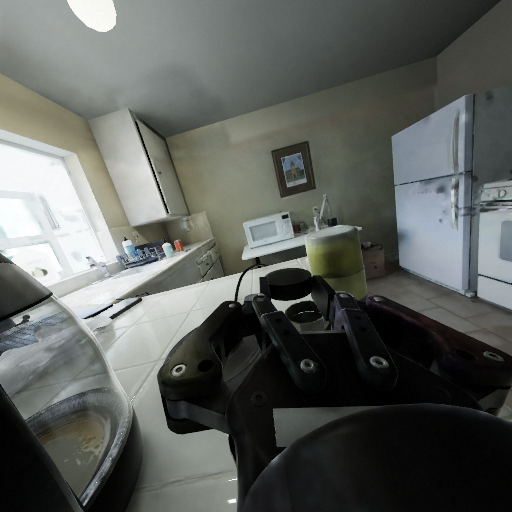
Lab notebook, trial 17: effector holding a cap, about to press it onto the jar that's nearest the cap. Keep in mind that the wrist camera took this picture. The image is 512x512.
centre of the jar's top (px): [305, 311]
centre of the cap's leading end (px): [288, 289]
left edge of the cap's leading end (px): [265, 292]
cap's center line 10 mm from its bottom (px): [287, 279]
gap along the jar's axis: 20.1 mm
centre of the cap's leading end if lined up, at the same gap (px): [300, 291]
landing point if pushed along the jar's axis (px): [292, 308]
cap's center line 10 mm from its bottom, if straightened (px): [286, 280]
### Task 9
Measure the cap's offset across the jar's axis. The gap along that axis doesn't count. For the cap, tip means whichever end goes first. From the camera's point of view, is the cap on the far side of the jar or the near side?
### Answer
The far side
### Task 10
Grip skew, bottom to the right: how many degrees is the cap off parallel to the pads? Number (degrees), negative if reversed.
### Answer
+8
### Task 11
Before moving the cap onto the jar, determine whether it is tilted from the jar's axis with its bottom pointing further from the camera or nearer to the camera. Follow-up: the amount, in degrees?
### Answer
0 deg
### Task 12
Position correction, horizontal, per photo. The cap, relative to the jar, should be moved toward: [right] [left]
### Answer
Right
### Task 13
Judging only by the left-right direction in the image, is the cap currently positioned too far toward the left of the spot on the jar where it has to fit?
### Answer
Yes
